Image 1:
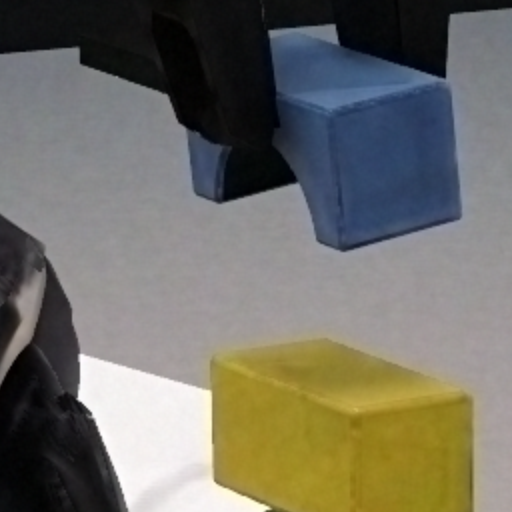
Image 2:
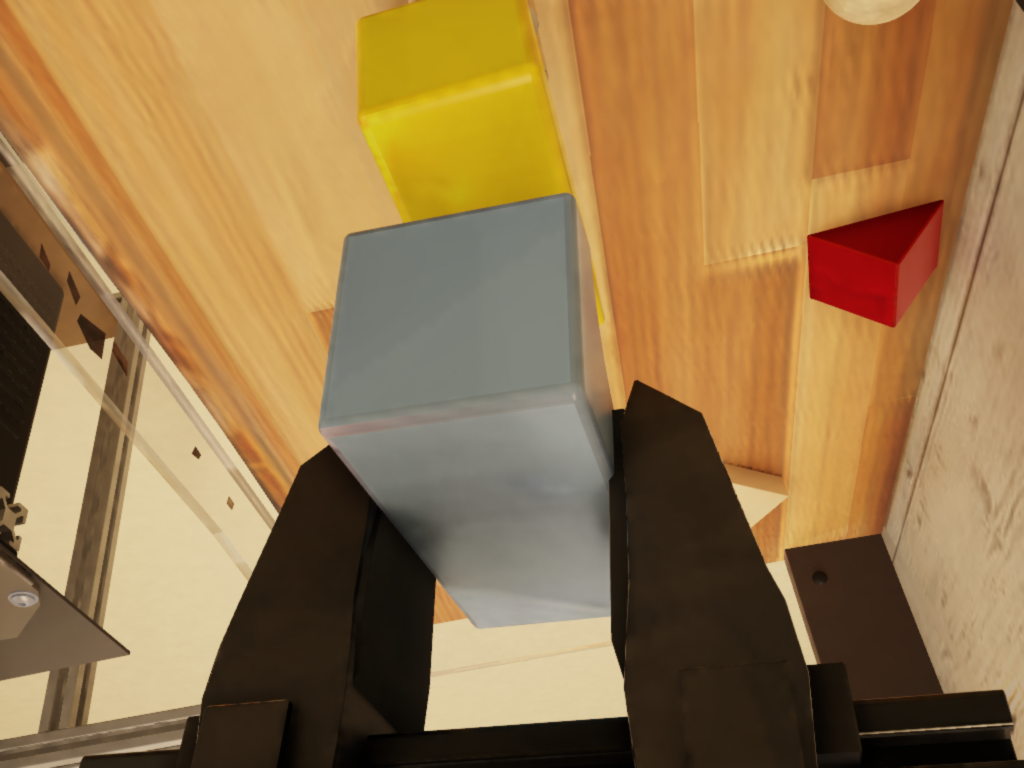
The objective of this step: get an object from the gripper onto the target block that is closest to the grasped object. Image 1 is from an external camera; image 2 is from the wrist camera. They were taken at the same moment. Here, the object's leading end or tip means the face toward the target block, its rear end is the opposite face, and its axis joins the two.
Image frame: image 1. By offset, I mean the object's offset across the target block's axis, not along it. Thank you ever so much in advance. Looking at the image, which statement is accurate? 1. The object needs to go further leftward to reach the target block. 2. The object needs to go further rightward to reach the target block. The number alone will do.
2

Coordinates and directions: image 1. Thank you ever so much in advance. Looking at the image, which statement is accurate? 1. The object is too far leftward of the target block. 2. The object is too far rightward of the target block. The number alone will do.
1

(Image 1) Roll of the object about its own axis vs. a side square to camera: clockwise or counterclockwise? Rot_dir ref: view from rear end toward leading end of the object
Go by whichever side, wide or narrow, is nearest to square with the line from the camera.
Counterclockwise

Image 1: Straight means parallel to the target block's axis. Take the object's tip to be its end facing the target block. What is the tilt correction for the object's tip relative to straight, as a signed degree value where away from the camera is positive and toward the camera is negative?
-6°

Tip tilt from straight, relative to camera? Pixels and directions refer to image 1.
6° away from the camera.

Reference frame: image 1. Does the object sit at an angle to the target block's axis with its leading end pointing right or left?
Right

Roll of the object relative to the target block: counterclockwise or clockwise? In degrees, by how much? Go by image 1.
Counterclockwise, 1°

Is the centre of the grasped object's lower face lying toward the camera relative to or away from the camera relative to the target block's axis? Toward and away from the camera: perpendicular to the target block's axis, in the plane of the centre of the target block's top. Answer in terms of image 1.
Away
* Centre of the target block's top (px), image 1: (339, 371)
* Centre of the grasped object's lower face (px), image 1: (325, 207)
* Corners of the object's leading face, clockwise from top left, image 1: (191, 195), (310, 164), (465, 220), (342, 254)
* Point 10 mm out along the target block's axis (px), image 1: (338, 323)
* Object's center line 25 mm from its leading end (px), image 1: (313, 90)
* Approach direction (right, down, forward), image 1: [0.01, 0.96, 0.27]
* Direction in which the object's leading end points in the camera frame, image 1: [0.10, 0.93, 0.36]
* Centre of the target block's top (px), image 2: (497, 237)
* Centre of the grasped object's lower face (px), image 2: (517, 352)
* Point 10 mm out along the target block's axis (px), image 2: (503, 279)
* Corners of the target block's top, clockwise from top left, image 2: (352, 119), (541, 66), (608, 329), (464, 364)
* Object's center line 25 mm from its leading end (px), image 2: (517, 507)
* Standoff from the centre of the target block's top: 32.7 mm
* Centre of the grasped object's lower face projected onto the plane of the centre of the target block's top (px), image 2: (495, 203)
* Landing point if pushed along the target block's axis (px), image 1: (327, 363)
